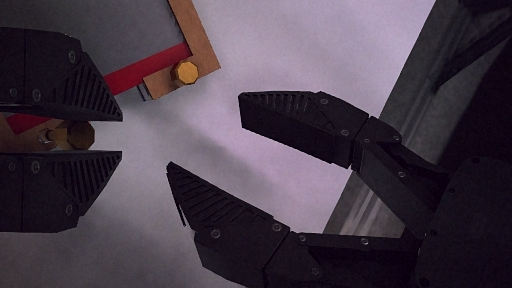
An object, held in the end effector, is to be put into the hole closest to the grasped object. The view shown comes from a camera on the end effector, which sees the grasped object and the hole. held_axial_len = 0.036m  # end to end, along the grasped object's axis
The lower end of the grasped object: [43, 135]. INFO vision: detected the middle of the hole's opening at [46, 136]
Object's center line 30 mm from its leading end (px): [75, 135]
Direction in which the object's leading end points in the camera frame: [-0.82, -0.01, 0.57]
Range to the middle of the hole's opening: 26.0 cm
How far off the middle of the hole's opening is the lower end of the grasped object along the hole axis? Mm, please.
Hard to tell when looking along the axis: roughly 1 to 28 mm. A side view would help.
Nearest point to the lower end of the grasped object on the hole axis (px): [47, 137]
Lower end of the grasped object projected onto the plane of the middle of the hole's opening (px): [42, 134]
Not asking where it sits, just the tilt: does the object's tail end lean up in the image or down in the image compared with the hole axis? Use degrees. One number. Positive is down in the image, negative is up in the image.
-1
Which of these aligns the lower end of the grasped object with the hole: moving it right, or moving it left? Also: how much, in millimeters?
Right, 2 mm
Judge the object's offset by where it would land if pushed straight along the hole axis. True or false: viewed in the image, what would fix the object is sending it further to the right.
True
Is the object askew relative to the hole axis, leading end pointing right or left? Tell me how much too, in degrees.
Left, 26°
